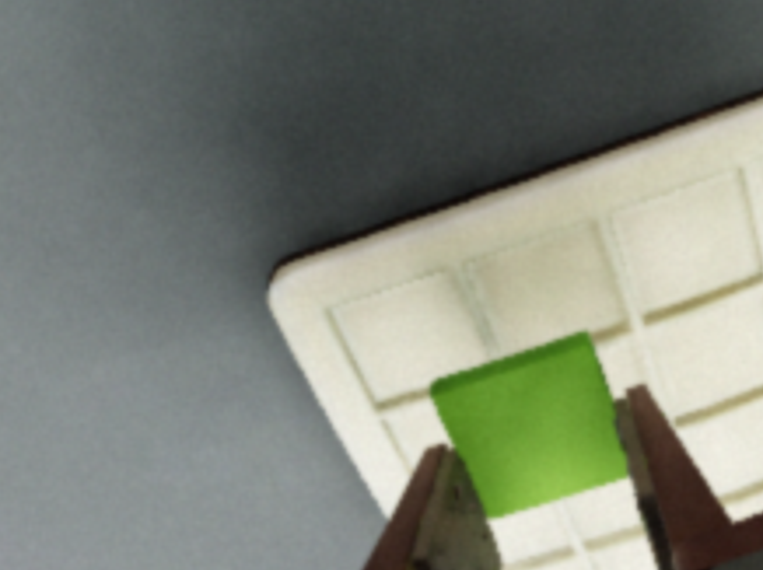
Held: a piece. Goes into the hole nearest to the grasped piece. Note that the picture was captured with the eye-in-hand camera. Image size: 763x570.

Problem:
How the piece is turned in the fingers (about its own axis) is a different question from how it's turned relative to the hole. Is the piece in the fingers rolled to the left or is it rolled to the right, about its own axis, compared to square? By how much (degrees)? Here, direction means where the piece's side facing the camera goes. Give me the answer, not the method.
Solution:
Left, 1.6 deg

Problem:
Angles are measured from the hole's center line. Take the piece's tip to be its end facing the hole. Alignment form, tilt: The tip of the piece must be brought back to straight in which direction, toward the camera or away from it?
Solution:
The tip must be brought back 7.6° toward the camera.

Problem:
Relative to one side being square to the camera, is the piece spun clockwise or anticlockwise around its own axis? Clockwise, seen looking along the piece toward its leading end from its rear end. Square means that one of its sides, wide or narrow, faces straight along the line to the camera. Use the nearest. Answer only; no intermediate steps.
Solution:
Anticlockwise
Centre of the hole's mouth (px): (550, 298)
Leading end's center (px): (536, 423)
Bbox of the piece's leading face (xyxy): [429, 328, 636, 507]
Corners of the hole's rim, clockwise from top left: (462, 261), (597, 217), (634, 331), (506, 372)
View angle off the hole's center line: 29.8 deg
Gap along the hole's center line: 35 mm
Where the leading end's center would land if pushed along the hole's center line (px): (519, 316)
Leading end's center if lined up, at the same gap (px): (573, 402)
